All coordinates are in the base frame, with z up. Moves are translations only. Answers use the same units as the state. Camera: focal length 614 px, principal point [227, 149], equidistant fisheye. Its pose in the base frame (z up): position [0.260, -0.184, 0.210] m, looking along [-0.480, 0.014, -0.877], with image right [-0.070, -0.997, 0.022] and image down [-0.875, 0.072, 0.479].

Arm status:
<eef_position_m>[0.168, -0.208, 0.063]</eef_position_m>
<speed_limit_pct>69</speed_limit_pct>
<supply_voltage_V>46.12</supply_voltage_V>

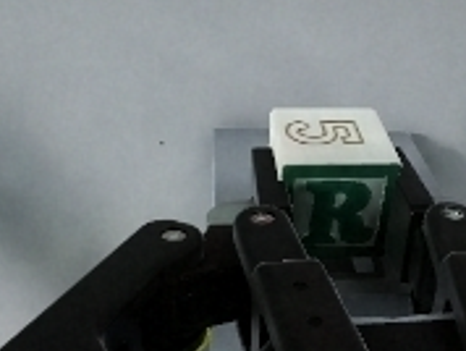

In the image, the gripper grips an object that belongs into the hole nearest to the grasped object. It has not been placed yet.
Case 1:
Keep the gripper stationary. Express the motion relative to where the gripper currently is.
[0.000, 0.000, 0.000]
